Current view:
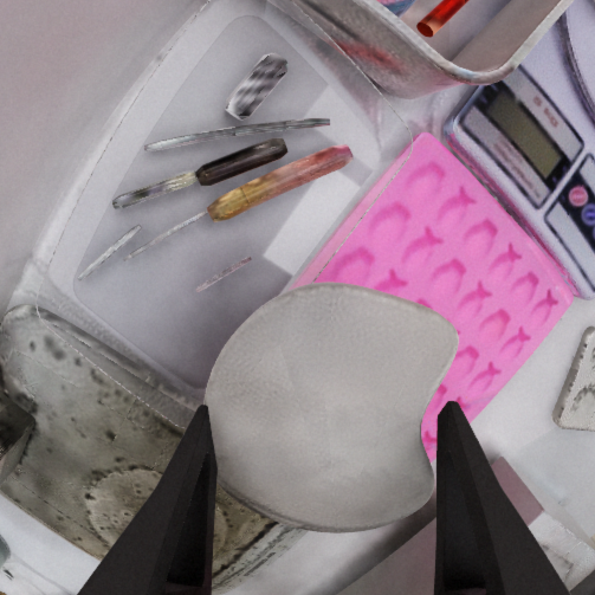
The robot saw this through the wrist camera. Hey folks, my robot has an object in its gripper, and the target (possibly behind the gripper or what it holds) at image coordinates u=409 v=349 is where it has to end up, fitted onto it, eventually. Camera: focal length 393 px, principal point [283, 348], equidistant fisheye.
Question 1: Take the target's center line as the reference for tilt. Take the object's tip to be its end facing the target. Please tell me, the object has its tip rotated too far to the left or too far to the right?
Too far to the right.

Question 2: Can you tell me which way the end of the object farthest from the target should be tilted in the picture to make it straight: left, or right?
Right

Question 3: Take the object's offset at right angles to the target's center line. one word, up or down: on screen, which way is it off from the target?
up

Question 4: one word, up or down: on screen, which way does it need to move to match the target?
down

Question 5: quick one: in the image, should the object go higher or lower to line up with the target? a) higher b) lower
b

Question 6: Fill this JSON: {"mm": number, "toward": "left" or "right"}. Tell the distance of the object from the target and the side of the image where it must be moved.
{"mm": 55.2, "toward": "right"}
